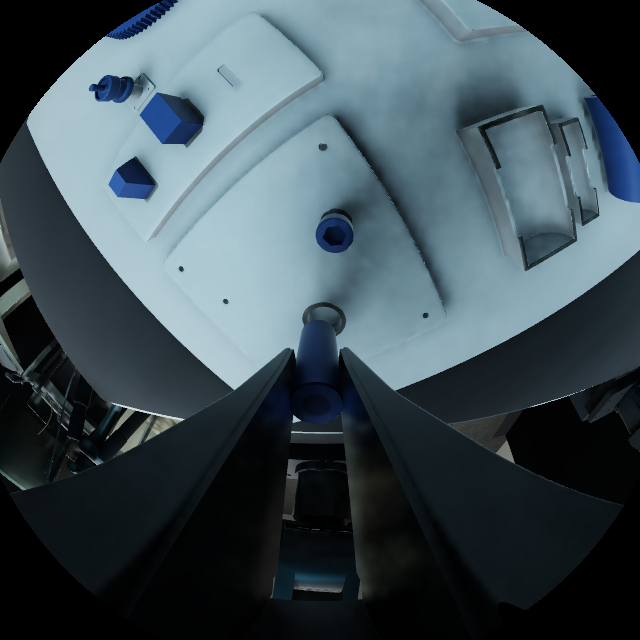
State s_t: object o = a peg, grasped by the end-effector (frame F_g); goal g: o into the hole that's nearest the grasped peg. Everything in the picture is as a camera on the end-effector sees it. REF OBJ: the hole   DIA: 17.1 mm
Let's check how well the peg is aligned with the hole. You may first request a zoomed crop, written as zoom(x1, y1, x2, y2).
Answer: zoom(160, 290, 390, 520)
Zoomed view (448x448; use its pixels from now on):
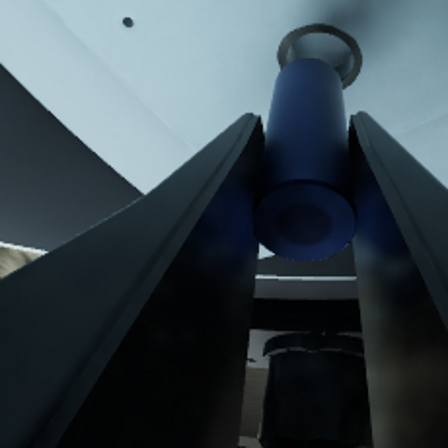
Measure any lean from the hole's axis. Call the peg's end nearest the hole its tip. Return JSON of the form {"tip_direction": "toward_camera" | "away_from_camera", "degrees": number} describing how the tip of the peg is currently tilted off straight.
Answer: {"tip_direction": "away_from_camera", "degrees": 16}
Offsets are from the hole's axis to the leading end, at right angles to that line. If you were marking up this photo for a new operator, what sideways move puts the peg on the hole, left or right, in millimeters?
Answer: Right, 2 mm
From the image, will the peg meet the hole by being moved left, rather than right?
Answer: No
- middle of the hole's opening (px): (320, 60)
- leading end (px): (308, 88)
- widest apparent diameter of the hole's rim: 66 px
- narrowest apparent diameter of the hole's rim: 53 px
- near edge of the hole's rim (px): (324, 32)
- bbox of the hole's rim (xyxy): [287, 32, 353, 86]
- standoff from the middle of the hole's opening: 12 mm
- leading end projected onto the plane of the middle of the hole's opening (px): (312, 59)
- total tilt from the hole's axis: 16°
